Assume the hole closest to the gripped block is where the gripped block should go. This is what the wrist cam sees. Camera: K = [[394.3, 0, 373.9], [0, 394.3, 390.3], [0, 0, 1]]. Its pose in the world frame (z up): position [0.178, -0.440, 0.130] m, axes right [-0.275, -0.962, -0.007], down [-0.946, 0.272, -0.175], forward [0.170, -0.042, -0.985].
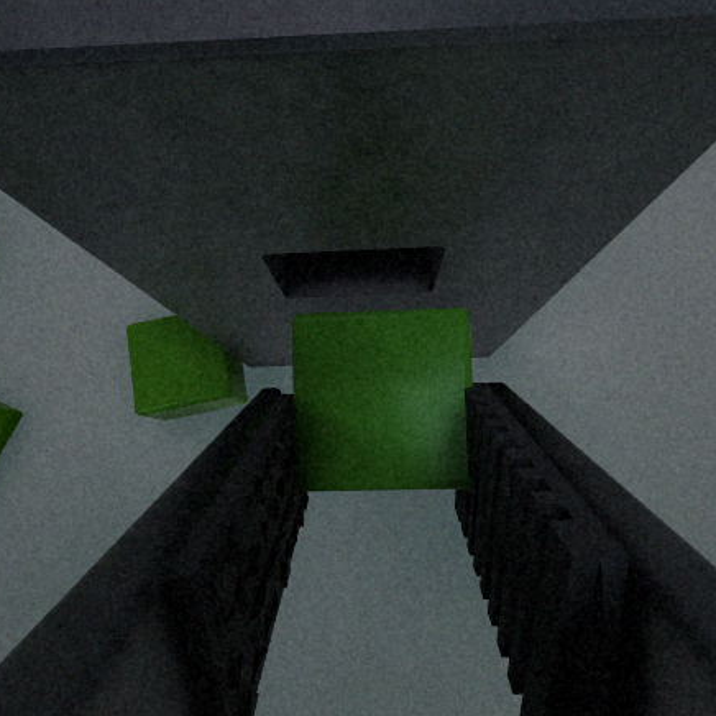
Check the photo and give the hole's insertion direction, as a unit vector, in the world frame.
[0.97, -0.24, 0.00]
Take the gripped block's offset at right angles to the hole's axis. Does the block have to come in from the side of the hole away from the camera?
Yes
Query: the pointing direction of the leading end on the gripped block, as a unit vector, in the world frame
[0.96, -0.25, 0.11]
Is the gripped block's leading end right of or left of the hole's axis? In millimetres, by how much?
4.1 mm right
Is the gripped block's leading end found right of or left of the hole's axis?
right
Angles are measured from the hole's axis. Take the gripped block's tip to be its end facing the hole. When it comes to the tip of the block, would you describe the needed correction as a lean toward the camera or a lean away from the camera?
Away
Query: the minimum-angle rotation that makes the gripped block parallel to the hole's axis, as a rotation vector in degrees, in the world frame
[1, 6, 1]
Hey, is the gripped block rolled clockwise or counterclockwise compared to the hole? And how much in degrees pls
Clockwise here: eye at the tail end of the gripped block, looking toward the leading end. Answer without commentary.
1.7° counterclockwise
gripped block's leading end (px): (381, 320)
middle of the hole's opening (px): (356, 275)
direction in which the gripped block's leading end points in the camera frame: [-0.02, -1.00, 0.07]
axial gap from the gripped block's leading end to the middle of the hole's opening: 8.1 mm
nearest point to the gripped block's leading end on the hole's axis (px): (358, 318)
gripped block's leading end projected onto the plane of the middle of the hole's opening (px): (379, 278)
